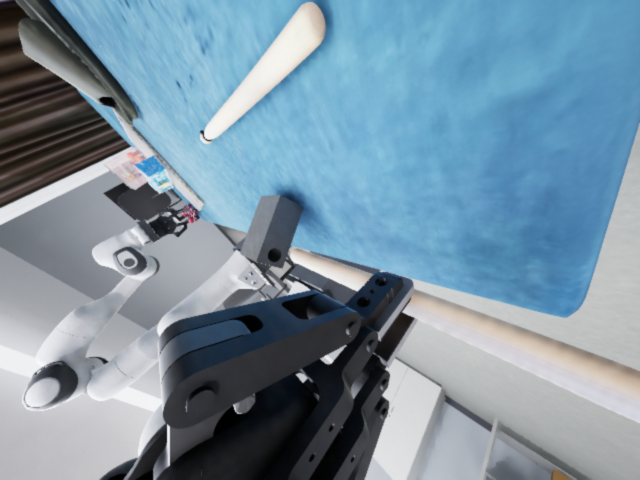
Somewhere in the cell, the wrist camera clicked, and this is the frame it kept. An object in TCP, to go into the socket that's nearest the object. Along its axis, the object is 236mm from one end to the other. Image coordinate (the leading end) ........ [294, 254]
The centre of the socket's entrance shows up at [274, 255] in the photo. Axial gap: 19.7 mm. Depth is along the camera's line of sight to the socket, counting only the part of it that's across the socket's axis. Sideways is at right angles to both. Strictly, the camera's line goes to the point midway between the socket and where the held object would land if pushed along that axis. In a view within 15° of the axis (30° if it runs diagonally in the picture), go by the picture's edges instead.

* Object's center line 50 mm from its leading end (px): [325, 267]
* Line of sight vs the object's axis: 35°
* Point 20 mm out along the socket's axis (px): [284, 258]
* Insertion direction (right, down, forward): [-0.64, -0.13, 0.76]
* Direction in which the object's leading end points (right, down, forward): [-0.63, -0.16, 0.76]
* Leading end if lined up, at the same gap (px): [283, 258]
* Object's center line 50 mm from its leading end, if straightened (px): [326, 265]
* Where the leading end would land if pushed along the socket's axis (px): [285, 251]
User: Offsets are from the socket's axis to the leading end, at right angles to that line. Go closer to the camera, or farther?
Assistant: Closer.
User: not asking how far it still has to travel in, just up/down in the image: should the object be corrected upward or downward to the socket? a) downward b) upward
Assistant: a
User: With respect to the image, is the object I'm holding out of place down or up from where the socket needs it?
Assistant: up
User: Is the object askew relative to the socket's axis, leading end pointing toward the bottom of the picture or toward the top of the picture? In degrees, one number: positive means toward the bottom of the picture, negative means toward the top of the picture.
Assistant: -2
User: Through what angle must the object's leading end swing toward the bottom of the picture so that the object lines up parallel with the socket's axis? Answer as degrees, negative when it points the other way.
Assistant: 2
